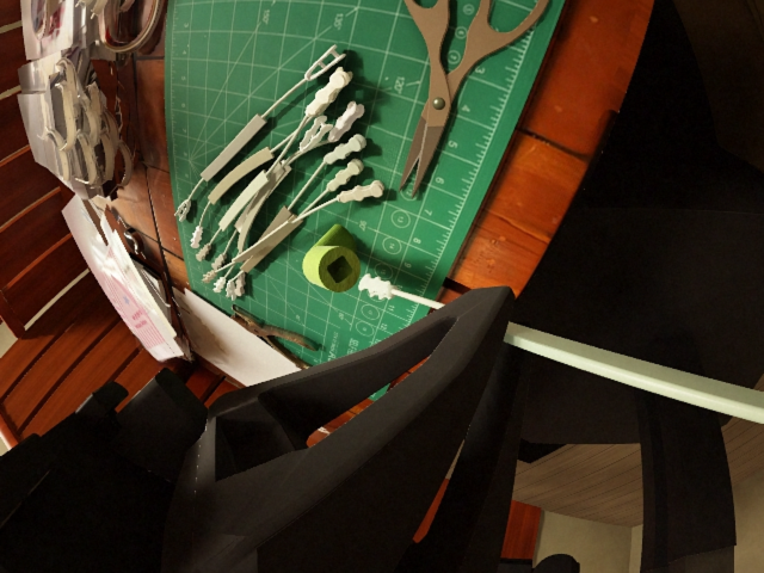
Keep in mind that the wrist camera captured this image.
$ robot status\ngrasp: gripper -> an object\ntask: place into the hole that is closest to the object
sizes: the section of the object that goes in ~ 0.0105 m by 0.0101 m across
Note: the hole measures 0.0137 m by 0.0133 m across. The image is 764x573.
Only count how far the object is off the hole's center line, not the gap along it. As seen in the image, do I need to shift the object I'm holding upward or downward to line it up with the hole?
upward
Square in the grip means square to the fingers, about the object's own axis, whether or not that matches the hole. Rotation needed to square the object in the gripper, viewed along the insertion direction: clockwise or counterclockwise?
Clockwise
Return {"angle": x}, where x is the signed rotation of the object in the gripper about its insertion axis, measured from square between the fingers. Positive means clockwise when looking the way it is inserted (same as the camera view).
{"angle": -21.0}
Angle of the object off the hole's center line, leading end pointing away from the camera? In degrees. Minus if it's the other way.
1.9
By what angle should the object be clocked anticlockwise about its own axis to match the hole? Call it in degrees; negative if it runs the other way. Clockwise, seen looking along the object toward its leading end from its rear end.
-23.2
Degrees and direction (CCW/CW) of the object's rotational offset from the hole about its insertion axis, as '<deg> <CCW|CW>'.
23.2 CCW
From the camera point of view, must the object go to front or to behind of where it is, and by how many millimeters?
To front, 8 mm
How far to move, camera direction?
8 mm toward the camera.
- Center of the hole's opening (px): (340,269)
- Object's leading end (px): (367,284)
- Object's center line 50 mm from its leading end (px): (414,298)
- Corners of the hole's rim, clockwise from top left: (325,267), (342,254), (353,271), (337,284)
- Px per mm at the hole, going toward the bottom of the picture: 1.6
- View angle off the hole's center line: 21.8 degrees
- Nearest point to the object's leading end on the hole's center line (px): (356,273)
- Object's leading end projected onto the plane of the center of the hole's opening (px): (349,279)
